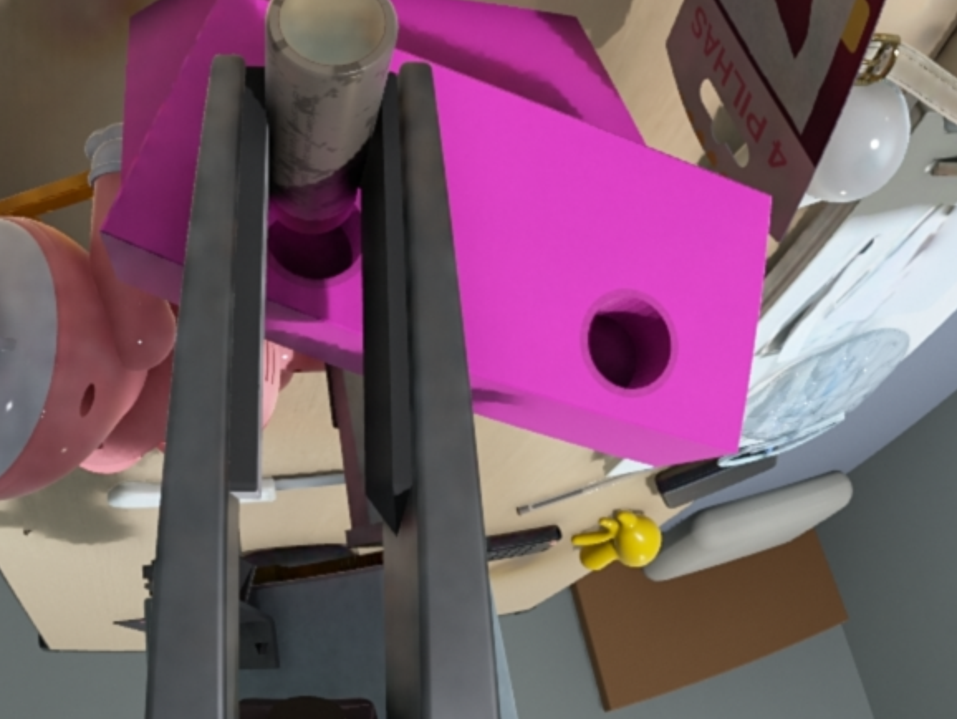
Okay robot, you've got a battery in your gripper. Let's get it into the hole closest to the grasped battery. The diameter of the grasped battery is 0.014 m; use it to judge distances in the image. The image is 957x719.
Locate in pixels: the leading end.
(310, 195)

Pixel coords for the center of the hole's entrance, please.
(315, 230)

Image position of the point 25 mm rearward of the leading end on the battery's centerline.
(319, 126)

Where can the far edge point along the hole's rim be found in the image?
(331, 186)

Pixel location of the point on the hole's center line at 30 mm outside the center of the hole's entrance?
(342, 162)

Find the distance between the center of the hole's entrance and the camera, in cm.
14.2 cm

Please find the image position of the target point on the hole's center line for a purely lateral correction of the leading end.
(324, 207)

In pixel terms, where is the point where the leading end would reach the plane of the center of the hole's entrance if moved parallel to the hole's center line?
(302, 219)

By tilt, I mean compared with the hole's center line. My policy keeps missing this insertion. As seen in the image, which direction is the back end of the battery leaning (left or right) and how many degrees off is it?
Left, 4 degrees

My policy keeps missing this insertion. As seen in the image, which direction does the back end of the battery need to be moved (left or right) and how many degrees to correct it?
Right, 4 degrees

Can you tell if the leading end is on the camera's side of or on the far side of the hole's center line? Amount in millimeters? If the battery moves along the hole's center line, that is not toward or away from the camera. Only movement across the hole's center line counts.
1 mm to the far side
